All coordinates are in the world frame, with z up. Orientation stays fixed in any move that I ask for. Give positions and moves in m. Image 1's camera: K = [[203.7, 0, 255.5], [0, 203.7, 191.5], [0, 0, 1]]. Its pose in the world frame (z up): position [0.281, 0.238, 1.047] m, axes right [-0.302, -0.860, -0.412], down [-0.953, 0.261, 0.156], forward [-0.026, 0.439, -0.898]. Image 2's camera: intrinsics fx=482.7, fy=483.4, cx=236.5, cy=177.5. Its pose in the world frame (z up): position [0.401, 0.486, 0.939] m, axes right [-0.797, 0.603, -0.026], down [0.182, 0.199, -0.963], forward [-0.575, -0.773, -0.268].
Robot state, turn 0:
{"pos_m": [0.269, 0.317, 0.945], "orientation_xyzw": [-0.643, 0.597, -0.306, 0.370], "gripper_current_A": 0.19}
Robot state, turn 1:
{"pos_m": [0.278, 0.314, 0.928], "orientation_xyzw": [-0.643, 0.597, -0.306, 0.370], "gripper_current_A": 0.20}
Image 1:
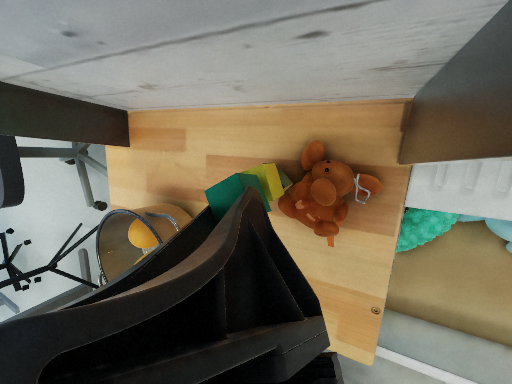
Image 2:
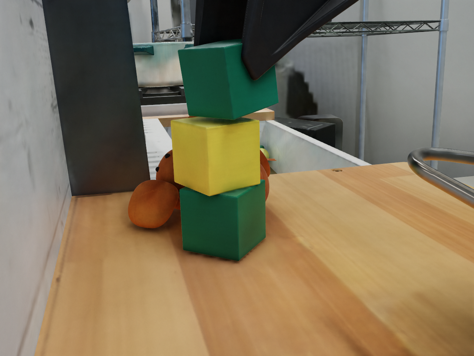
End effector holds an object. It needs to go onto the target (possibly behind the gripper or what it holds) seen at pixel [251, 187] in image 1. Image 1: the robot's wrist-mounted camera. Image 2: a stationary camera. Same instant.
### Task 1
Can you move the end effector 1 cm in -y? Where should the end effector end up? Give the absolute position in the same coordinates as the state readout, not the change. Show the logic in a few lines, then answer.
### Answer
Now at [0.278, 0.314, 0.928]
Move by [0.000, -0.010, 0.000]
x: 0.278 + 0.000 = 0.278
y: 0.314 - 0.010 = 0.304
z: 0.928 + 0.000 = 0.928
=> [0.278, 0.304, 0.928]
